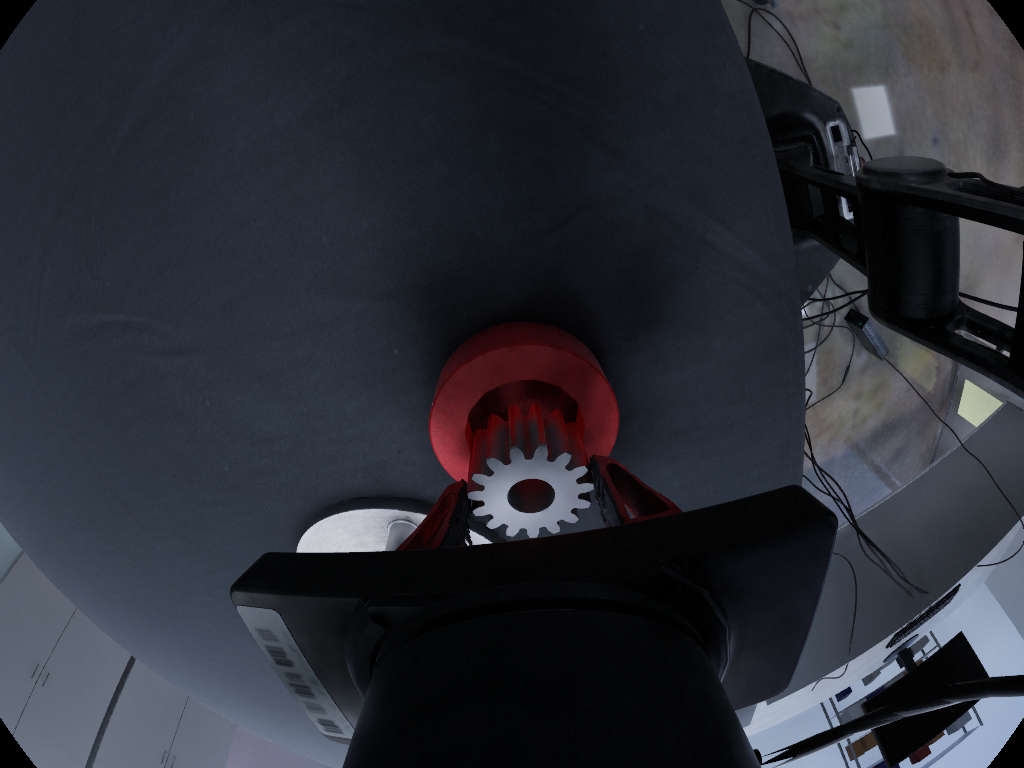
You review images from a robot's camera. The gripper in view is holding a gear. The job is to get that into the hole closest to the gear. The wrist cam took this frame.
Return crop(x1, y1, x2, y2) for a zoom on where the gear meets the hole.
crop(450, 350, 660, 560)
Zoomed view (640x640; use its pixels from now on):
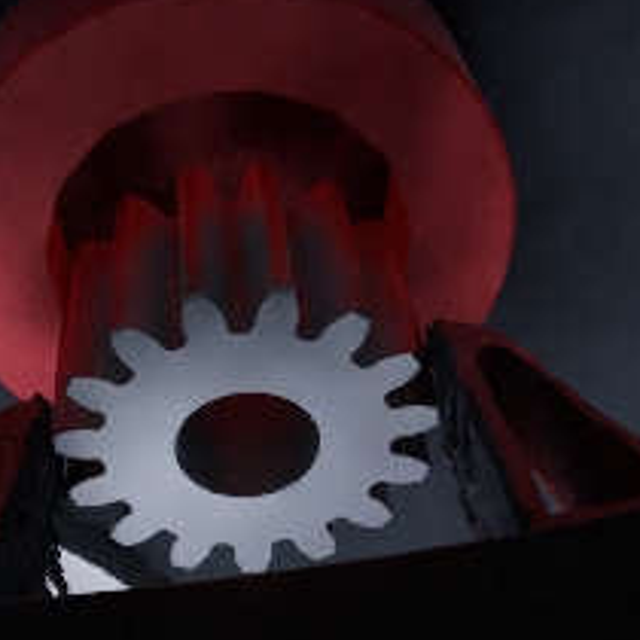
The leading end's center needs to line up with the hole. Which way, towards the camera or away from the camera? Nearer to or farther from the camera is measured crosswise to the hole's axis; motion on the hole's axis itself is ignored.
towards
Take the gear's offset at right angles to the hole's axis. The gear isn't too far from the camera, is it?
Yes, it is.
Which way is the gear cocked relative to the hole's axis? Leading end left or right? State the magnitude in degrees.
1° right
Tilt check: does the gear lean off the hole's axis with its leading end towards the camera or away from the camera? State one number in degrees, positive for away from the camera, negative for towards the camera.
0
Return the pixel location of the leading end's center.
(235, 307)
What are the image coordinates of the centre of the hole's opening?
(229, 253)
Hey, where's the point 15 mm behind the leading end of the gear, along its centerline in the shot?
(242, 385)
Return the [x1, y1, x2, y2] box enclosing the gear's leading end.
[66, 161, 404, 432]
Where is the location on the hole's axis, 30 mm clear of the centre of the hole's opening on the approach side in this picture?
(248, 415)
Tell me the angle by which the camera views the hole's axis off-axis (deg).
35
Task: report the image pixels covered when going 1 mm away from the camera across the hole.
6.7
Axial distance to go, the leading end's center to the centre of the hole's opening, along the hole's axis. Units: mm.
3 mm
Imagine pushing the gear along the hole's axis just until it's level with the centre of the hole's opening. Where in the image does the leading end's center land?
(233, 293)
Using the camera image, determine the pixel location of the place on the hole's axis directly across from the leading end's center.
(231, 267)
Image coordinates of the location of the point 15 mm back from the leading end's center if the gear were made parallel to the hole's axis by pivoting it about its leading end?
(244, 384)
